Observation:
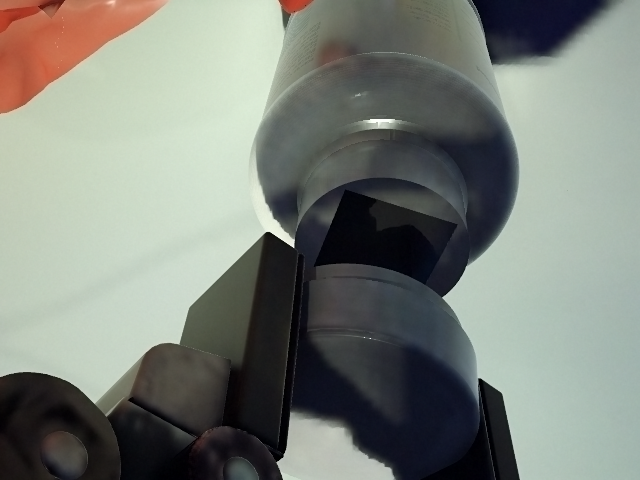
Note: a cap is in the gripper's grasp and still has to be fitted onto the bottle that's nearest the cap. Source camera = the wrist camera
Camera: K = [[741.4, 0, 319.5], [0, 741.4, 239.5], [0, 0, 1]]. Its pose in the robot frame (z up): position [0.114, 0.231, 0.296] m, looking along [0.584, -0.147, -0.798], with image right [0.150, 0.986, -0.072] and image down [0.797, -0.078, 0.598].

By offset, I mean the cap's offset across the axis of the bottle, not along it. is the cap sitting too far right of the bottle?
no
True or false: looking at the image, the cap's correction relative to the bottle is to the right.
True
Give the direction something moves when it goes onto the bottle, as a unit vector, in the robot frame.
[0.00, 0.00, -1.00]
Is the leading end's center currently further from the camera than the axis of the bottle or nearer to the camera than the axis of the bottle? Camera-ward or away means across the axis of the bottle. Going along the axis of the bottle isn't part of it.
Further
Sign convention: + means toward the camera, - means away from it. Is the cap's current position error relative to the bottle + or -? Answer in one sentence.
The error is -.
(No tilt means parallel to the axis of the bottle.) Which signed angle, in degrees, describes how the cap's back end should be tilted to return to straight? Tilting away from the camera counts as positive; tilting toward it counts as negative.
-4°
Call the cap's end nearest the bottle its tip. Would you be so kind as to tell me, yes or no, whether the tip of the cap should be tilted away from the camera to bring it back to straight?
Yes
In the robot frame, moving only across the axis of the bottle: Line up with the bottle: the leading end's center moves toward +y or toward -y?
+y
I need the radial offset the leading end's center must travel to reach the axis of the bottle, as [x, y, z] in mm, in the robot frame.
[-5.2, 4.8, 0.0]
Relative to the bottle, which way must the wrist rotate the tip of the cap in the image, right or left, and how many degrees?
Left, 3 degrees
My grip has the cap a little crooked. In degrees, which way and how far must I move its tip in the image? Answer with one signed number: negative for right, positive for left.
3°
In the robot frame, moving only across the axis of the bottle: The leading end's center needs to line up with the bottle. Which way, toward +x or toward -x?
-x
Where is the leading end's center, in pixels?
(355, 343)
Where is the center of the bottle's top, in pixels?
(381, 251)
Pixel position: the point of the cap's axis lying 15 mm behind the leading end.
(347, 417)
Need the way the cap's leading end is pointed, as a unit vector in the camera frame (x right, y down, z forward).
[0.12, -0.65, 0.75]
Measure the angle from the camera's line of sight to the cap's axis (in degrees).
49°
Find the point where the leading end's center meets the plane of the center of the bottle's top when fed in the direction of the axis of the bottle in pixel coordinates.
(358, 275)
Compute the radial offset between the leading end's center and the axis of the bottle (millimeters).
7.1 mm
